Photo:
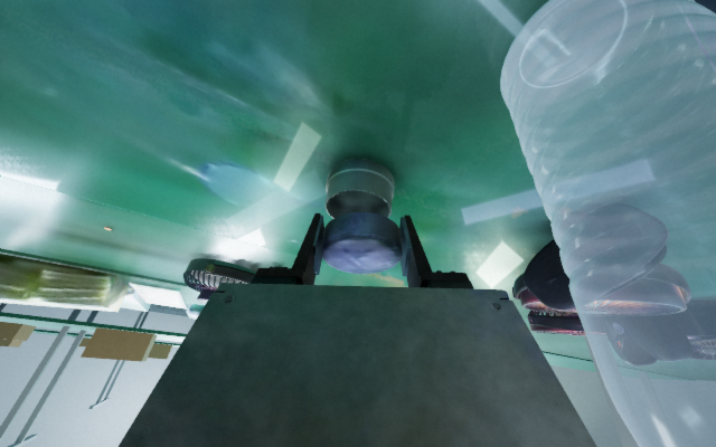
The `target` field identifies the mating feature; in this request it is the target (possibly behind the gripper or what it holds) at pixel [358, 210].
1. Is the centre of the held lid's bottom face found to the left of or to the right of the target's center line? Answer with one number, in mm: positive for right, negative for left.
+5
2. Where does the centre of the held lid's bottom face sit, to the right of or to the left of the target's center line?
right
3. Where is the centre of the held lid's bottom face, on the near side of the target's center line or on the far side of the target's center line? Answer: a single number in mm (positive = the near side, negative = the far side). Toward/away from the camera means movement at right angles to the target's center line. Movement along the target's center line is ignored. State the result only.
+1
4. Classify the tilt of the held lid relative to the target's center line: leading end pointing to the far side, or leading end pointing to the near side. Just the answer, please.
far side
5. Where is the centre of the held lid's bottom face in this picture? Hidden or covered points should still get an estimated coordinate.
(362, 235)
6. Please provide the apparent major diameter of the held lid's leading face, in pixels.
77 px
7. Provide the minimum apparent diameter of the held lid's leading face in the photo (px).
42 px
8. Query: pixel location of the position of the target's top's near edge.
(359, 189)
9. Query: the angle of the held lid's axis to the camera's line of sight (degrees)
57.2°
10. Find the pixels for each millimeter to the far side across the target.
0.6
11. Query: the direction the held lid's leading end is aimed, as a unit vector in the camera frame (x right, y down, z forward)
[0.03, -0.81, 0.58]
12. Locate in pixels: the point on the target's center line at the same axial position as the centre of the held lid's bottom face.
(355, 235)
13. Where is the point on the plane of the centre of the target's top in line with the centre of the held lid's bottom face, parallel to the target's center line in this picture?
(363, 209)
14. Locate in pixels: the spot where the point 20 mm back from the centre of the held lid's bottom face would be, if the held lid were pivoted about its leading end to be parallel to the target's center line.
(360, 258)
